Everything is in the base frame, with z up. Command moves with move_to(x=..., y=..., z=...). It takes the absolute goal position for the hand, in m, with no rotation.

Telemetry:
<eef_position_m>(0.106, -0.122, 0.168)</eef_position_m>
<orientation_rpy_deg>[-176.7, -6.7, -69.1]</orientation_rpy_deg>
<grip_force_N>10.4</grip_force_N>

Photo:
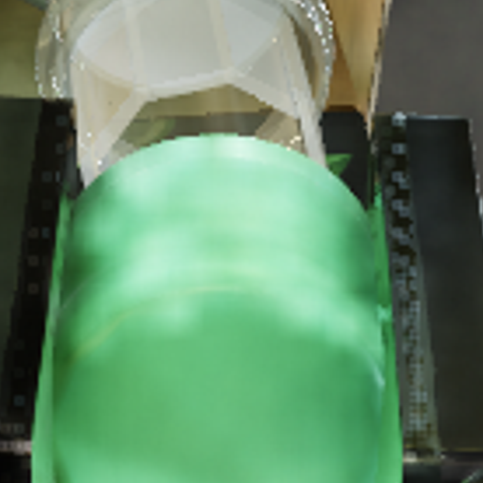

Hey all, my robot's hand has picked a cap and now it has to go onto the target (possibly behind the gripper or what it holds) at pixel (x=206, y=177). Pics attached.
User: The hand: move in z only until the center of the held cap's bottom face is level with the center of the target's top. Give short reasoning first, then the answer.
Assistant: Now at (0.106, -0.122, 0.168)
Move by (0.000, 0.000, -0.009)
x: 0.106 + 0.000 = 0.106
y: -0.122 + 0.000 = -0.122
z: 0.168 - 0.009 = 0.159
Answer: move_to(x=0.106, y=-0.122, z=0.159)
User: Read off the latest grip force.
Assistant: 10.4 N
